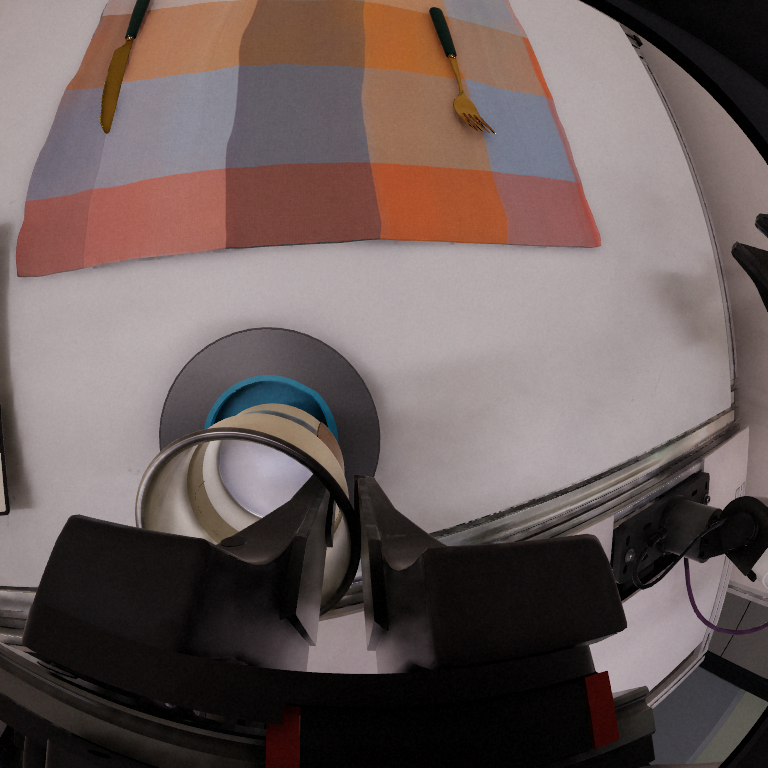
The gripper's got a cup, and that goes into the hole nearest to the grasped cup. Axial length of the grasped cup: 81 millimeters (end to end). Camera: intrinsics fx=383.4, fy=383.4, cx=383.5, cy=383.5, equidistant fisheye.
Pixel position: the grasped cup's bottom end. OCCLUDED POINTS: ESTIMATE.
(277, 465)
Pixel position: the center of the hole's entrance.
(269, 443)
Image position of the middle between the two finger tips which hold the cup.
(344, 471)
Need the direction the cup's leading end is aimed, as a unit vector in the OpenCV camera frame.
[-0.11, -0.12, 0.99]
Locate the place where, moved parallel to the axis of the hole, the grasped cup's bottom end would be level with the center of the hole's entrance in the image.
(277, 460)
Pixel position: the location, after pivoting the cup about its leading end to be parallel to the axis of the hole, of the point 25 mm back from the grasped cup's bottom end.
(277, 477)
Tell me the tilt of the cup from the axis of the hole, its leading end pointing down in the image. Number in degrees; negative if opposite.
-7
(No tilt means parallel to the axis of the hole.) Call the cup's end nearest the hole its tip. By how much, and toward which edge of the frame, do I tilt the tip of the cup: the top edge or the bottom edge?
7° toward the bottom edge
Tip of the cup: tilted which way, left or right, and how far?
10° to the right
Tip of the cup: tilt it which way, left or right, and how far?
10° to the left
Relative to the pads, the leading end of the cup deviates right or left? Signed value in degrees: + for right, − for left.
-3
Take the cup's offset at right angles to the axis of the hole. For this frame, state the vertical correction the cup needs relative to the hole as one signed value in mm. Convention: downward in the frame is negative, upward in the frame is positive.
+10 mm
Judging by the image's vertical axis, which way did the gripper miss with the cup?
Down
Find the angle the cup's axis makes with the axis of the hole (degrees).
12
